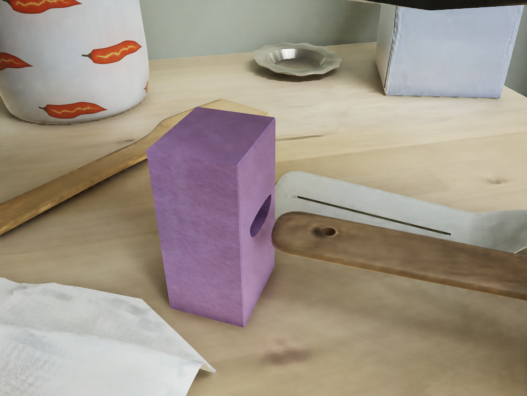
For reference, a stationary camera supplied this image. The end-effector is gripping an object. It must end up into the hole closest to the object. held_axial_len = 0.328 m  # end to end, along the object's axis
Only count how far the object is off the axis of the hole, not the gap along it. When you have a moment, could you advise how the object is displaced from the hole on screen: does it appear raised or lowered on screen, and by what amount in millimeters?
Lowered, 4.5 mm
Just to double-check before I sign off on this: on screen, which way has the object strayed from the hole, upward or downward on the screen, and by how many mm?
Downward, 4.5 mm
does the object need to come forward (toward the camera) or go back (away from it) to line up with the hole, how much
back, 2.6 mm
